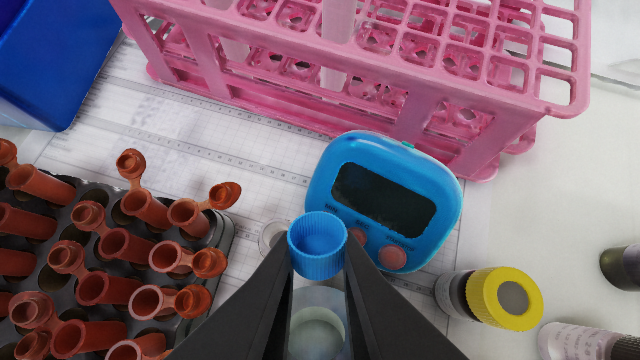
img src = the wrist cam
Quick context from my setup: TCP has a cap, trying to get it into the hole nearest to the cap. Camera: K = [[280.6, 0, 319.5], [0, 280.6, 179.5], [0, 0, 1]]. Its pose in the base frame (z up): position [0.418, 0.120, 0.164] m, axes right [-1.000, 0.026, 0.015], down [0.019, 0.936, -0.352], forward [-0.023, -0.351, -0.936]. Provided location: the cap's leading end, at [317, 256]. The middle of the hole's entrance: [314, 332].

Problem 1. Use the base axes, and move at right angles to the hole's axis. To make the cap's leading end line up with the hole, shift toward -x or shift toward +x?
+x
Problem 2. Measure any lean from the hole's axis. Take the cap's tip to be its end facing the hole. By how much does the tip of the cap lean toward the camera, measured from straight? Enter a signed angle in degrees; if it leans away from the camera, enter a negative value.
-12°
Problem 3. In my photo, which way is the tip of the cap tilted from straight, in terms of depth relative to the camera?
Away from the camera
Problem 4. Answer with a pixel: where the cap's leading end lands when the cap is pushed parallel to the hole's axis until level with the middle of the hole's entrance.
[318, 308]
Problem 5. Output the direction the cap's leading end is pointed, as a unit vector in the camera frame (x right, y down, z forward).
[0.02, 0.77, 0.64]
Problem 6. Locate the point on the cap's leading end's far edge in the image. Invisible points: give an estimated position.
[317, 234]
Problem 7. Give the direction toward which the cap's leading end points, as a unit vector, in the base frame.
[-0.02, 0.49, -0.87]
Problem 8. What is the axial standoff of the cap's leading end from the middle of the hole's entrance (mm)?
29 mm
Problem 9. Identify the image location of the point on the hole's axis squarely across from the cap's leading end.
[313, 279]
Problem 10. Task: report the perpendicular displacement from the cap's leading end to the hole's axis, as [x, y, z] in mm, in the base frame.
[1.8, 8.2, 7.3]
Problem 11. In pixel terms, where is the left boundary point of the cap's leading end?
[290, 257]
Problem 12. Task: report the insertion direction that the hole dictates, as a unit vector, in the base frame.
[0.00, 0.66, -0.75]
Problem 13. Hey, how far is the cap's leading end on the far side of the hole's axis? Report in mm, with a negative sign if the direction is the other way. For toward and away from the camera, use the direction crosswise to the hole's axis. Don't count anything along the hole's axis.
11
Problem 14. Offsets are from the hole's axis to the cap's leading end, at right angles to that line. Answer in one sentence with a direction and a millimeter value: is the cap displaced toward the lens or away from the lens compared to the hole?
It is displaced 11 mm away from the lens.
